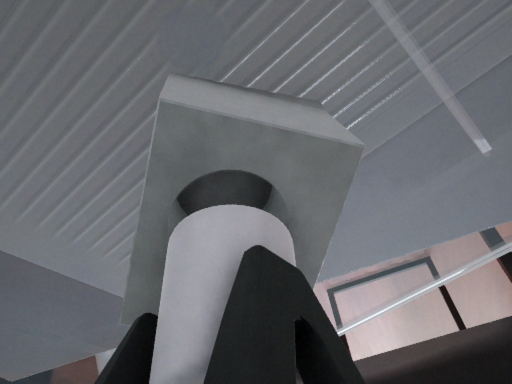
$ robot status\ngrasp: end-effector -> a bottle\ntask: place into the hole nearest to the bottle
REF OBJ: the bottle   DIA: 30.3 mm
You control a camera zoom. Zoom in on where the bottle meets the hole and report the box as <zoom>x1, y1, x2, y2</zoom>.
<zoom>90, 110, 340, 360</zoom>
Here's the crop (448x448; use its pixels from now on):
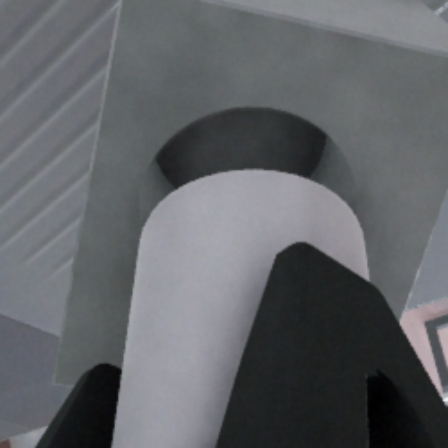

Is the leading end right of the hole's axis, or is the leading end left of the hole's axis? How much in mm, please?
left, 0.2 mm

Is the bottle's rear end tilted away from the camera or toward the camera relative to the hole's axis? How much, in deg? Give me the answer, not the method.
away, 19.5°

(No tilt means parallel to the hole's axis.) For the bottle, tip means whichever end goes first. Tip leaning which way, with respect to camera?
Toward the camera.
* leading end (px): (252, 241)
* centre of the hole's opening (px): (249, 209)
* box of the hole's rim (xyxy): [139, 106, 356, 301]
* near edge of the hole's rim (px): (236, 107)
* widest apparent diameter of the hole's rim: 218 px
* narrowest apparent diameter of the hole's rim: 193 px
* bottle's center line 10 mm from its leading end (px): (252, 301)
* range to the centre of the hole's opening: 11.8 cm
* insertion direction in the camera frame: [-0.12, -0.39, 0.91]
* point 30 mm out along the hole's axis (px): (265, 330)

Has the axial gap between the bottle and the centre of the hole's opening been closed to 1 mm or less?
no
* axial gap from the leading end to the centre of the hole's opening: 10.0 mm
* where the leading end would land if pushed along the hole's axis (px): (248, 208)
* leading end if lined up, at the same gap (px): (254, 242)
